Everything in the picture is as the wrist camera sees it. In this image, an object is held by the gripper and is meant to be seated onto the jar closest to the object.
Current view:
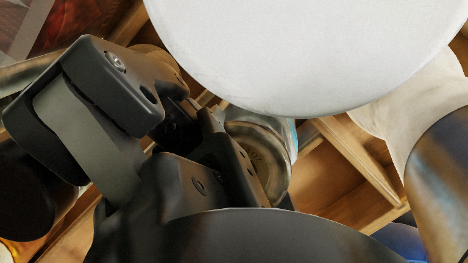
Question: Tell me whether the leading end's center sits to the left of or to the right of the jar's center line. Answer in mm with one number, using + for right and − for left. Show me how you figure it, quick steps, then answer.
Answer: Leading end at (239, 169), jar at (245, 161)
Gap along the axis ≈ 8.9 mm
Pushed straight on, it lands at (241, 160)
Its miss has a component of 4.2 px left
Scale that way ≈ 1.97 px/mm
Offset = 4.2 / 1.97 = 2.1 mm
=> -2.1
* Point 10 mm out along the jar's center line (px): (243, 171)
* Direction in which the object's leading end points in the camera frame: [0.13, -0.33, 0.94]
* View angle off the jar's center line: 28°
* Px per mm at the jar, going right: 2.0
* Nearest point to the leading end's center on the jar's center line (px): (243, 169)
